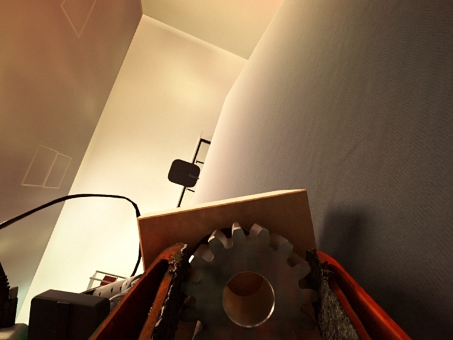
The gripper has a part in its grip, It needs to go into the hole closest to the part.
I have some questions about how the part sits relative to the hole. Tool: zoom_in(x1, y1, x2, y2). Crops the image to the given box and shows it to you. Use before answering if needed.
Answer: zoom_in(160, 120, 380, 340)
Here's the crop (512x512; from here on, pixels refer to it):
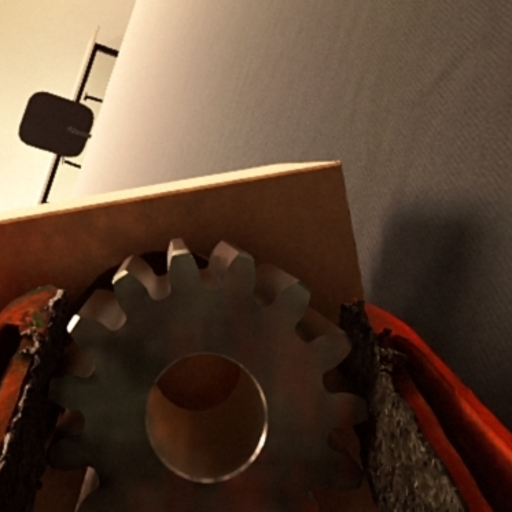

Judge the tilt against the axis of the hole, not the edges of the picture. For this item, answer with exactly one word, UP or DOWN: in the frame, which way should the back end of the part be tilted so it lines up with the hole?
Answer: DOWN

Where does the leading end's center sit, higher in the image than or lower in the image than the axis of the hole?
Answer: Higher

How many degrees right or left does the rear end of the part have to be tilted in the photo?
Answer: 14° right.

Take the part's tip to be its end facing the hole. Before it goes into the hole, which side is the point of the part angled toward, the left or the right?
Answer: It's angled toward the right.

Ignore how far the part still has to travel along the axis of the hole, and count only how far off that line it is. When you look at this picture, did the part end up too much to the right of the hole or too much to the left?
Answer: right

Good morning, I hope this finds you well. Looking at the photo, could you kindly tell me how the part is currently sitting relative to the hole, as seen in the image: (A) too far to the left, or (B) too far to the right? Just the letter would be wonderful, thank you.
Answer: B

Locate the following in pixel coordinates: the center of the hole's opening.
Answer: (167, 370)

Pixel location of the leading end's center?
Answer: (196, 363)

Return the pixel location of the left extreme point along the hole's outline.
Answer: (47, 379)

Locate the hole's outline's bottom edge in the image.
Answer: (167, 495)

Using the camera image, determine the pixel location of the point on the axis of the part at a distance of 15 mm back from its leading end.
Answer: (201, 391)

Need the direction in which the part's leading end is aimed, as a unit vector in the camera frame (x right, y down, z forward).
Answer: [0.02, 0.14, 0.99]

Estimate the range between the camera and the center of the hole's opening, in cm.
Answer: 11.7 cm

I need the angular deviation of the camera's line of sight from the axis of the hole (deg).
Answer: 22°

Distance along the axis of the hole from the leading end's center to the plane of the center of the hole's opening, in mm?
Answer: 7.9 mm

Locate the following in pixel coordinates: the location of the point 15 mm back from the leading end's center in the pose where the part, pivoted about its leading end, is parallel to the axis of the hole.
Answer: (226, 394)

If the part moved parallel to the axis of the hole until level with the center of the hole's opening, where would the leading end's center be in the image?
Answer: (183, 350)

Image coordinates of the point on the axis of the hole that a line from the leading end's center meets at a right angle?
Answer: (178, 385)
